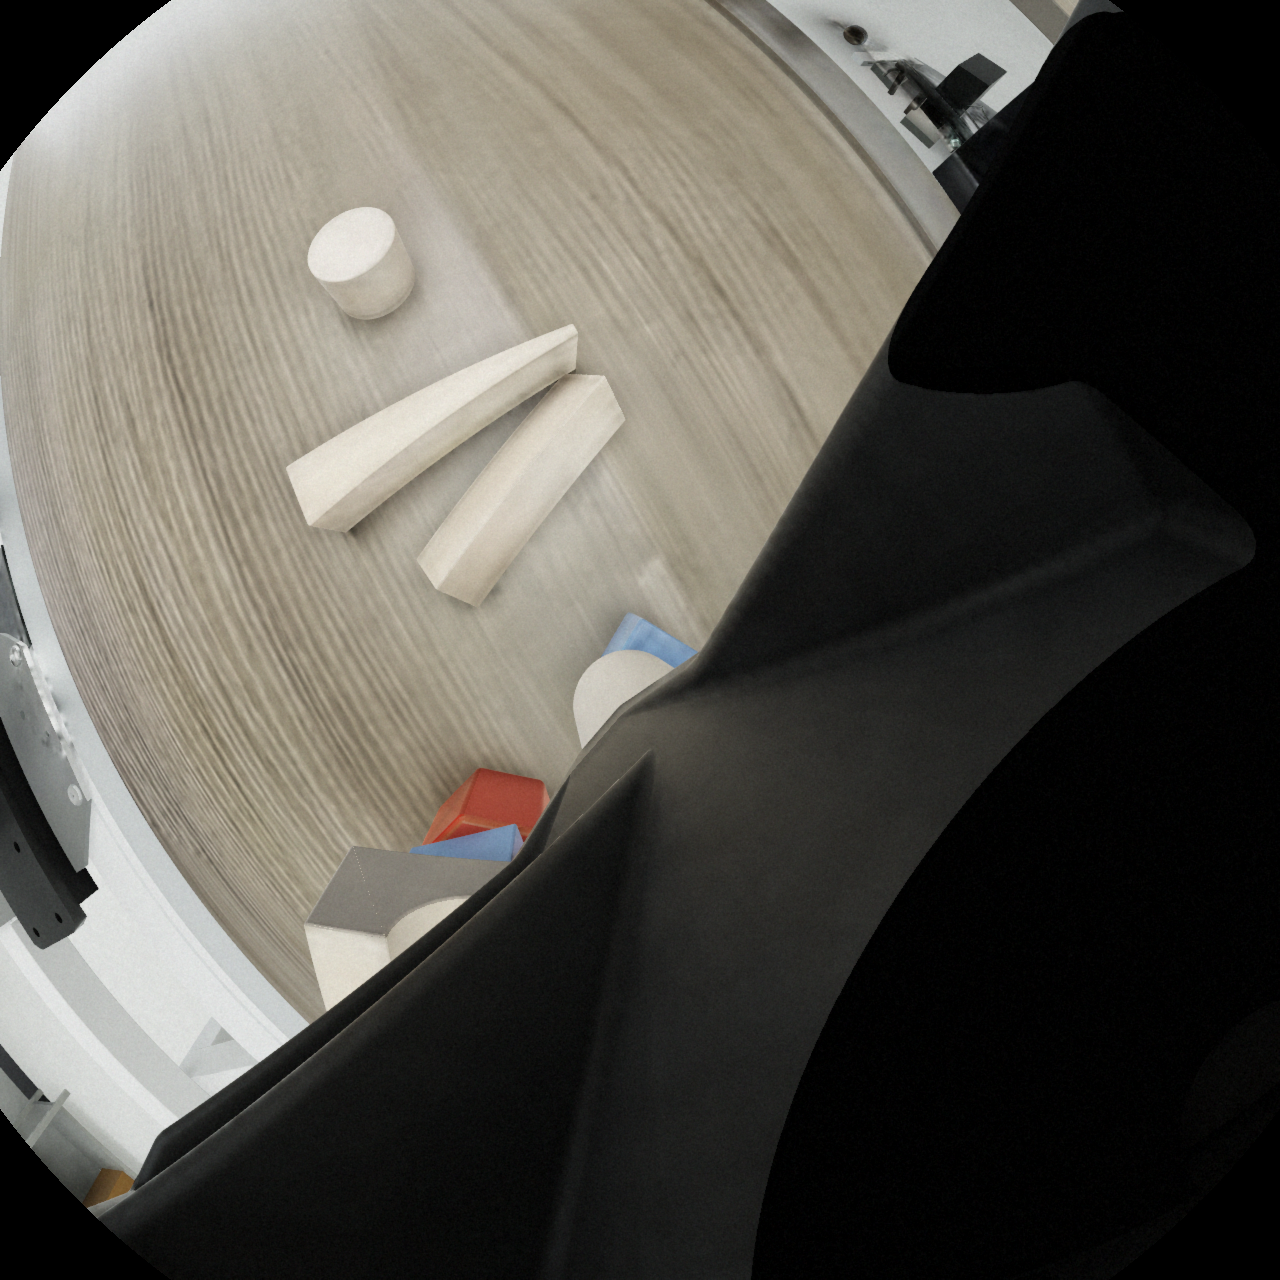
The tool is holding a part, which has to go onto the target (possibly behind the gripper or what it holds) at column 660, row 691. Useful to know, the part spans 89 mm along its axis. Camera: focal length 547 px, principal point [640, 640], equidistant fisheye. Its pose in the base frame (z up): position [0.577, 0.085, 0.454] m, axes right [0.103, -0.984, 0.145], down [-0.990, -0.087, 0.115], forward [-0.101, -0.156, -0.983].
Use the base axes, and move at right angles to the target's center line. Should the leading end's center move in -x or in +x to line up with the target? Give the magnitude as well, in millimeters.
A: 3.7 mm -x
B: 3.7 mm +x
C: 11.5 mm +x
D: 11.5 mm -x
B
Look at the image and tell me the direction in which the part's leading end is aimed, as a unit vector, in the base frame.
[-0.02, 0.02, -1.00]
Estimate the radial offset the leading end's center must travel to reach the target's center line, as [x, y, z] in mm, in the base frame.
[3.7, -8.5, 0.0]
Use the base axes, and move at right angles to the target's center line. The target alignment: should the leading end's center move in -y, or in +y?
-y
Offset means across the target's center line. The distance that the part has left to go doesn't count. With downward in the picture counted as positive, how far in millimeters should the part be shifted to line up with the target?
-2.8 mm
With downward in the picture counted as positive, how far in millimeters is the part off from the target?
+2.8 mm
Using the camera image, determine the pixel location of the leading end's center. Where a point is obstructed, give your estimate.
[628, 704]
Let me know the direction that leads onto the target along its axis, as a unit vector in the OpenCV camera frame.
[-0.15, -0.12, 0.98]
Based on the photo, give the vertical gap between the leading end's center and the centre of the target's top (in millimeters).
2.1 mm
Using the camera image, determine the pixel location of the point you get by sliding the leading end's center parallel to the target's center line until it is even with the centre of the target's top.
[627, 702]
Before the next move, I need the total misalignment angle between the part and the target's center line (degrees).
2°
